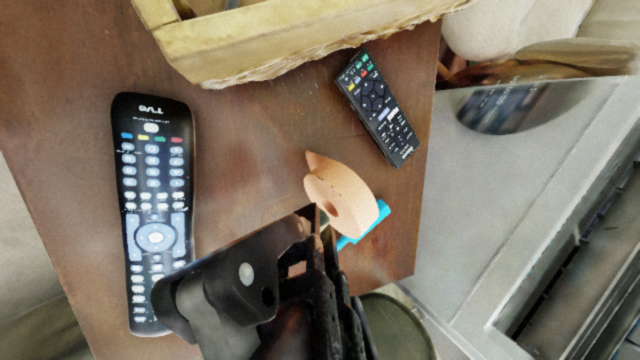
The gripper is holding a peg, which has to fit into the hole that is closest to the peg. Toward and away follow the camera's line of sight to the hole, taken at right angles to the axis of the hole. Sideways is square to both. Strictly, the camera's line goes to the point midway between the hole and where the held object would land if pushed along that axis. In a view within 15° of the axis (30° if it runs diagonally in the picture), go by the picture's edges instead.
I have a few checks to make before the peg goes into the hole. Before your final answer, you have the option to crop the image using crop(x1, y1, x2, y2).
crop(280, 170, 380, 270)
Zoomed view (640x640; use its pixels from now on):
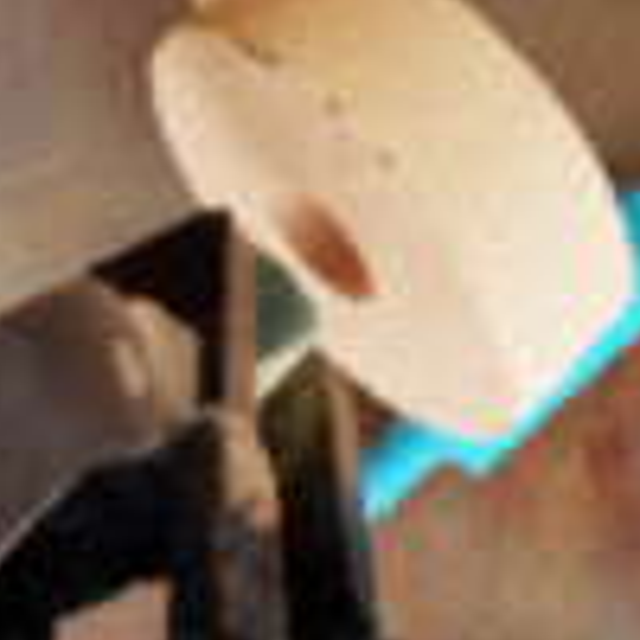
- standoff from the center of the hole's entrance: 10 mm

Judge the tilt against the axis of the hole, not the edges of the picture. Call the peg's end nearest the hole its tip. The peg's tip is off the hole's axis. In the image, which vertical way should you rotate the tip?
Down

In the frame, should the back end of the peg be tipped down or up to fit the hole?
up
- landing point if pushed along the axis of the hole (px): [319, 233]
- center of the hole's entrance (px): [317, 241]
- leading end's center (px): [263, 282]

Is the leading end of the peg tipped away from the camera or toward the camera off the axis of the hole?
away
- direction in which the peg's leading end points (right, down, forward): [0.64, -0.62, 0.45]

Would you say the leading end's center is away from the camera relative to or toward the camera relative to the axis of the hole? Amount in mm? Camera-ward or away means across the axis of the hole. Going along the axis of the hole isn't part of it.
Can't tell exactly from this view: probably between 11 mm toward and 0 mm. I'd look again from closer, or from another side.
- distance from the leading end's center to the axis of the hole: 3 mm
